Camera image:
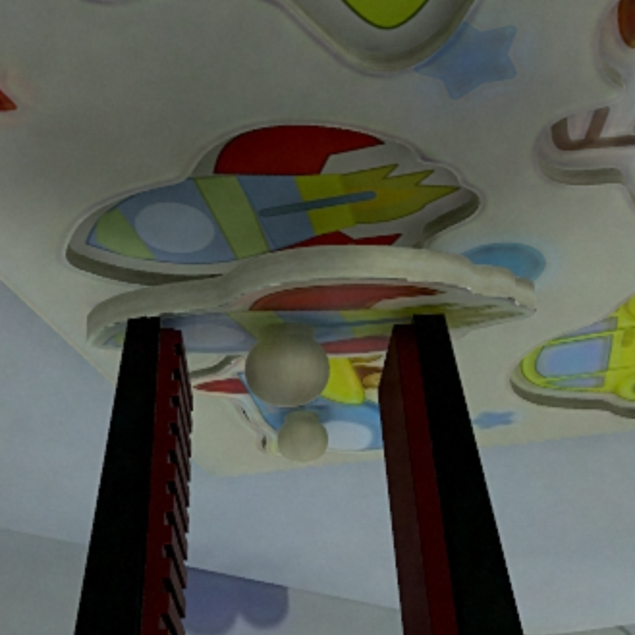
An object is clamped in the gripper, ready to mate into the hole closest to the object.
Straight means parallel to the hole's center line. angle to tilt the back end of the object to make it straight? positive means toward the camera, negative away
+14°
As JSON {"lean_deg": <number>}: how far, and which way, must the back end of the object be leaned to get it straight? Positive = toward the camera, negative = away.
{"lean_deg": 14}
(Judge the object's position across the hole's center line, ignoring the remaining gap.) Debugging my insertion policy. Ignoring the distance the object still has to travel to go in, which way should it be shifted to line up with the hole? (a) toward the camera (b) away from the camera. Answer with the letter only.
b
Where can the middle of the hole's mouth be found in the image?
(269, 228)
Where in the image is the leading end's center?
(305, 299)
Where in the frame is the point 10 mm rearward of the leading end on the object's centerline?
(307, 362)
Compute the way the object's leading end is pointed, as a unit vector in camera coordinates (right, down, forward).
[-0.03, -0.97, 0.26]
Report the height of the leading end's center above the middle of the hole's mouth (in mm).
16.8 mm
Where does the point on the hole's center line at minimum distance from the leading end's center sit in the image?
(270, 313)
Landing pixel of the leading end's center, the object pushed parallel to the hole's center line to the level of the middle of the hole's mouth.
(301, 213)
